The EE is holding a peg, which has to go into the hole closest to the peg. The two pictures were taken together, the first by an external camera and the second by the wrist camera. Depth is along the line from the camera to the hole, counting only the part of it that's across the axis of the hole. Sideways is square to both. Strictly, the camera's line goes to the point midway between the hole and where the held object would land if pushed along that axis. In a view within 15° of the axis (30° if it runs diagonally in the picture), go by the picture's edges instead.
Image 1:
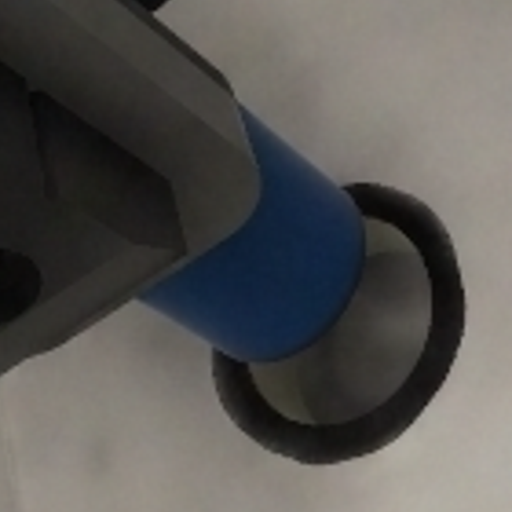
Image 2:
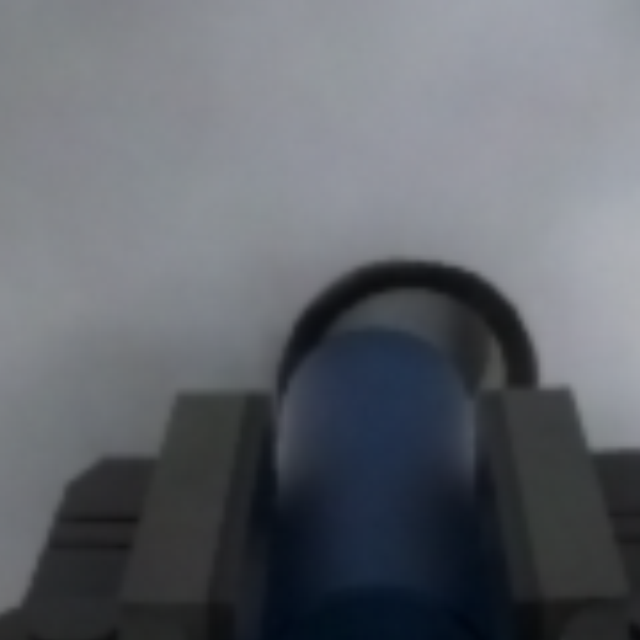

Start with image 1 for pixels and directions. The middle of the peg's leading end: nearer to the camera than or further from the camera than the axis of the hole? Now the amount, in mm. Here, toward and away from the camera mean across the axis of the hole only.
Further, 3.1 mm

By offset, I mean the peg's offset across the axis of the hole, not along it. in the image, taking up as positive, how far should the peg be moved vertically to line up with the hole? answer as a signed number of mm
-1.0 mm

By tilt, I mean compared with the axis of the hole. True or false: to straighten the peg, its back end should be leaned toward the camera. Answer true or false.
true

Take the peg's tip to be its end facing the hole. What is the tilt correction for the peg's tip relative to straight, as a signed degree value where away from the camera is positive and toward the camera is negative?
+6°
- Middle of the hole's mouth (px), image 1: [332, 315]
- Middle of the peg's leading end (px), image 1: [283, 269]
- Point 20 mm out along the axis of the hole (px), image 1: [189, 227]
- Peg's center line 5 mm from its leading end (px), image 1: [246, 243]
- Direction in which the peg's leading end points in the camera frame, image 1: [0.57, 0.49, 0.66]
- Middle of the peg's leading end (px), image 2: [376, 412]
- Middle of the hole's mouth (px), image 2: [407, 384]
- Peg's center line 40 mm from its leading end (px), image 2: [376, 632]
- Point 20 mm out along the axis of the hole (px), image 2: [438, 470]
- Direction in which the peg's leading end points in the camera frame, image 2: [0.02, -0.19, 0.98]
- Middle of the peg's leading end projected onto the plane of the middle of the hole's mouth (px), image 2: [370, 395]
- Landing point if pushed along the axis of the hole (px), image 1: [311, 287]

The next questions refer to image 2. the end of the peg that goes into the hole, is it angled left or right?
right
